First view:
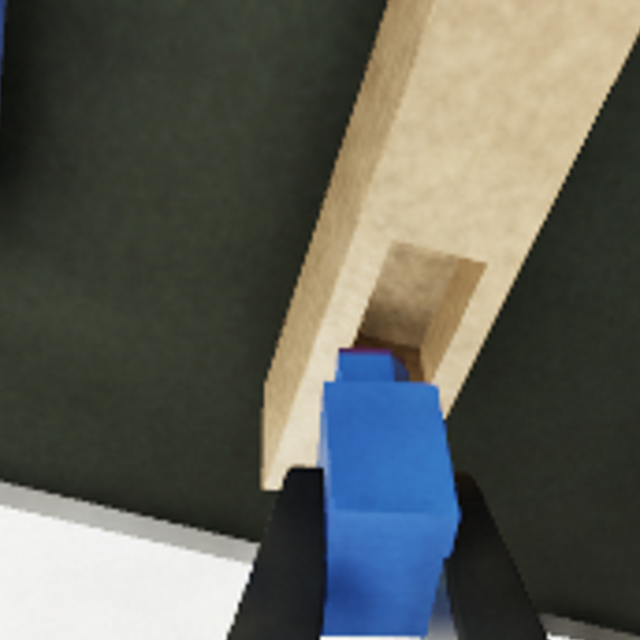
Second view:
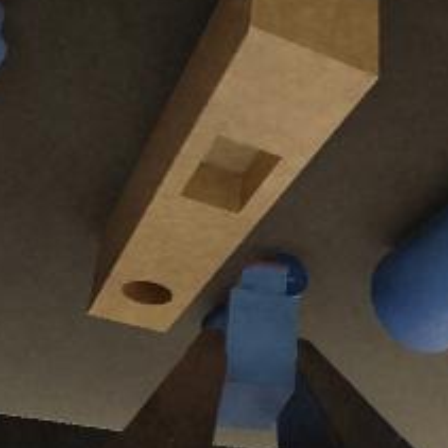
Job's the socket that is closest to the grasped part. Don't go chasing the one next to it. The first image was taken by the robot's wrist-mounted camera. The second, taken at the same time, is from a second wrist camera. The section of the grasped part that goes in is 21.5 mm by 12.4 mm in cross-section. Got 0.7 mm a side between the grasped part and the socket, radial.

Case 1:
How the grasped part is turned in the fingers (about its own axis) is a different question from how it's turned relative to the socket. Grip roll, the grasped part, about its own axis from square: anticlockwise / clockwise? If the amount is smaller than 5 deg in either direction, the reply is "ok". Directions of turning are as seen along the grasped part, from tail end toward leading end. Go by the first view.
ok
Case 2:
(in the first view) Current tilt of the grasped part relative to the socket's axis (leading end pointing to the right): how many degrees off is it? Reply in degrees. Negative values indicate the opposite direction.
0.5
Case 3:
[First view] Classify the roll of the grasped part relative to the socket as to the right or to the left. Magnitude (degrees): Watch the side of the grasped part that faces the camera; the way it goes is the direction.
13.2 deg left
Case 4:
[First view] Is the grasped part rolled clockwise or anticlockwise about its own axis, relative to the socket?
anticlockwise
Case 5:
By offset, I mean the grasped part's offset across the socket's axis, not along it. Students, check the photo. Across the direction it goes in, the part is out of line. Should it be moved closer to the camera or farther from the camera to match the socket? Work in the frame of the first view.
Farther
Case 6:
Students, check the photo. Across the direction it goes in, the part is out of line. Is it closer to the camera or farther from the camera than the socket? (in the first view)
Closer
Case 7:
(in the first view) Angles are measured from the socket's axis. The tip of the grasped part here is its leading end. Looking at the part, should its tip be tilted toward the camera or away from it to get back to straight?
away
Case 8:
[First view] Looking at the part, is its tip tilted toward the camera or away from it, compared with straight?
toward
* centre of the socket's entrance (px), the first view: [411, 320]
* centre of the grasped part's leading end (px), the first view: [365, 401]
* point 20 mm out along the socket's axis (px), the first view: [427, 412]
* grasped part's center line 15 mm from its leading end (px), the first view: [374, 494]
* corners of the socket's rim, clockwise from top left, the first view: [392, 238], [488, 263], [427, 391], [340, 372]
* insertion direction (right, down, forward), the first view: [-0.04, -0.69, 0.72]
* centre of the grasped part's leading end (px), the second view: [258, 283]
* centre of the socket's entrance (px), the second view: [228, 177]
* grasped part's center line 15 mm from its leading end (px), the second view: [253, 350]
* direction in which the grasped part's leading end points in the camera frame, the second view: [0.05, -0.87, 0.48]
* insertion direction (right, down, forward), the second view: [0.06, -0.90, 0.43]
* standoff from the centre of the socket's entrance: 22 mm
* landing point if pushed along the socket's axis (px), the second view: [265, 192]
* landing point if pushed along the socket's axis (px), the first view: [354, 300]
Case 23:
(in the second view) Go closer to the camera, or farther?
Closer.
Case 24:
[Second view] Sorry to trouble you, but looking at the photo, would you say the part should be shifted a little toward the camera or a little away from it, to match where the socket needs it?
toward
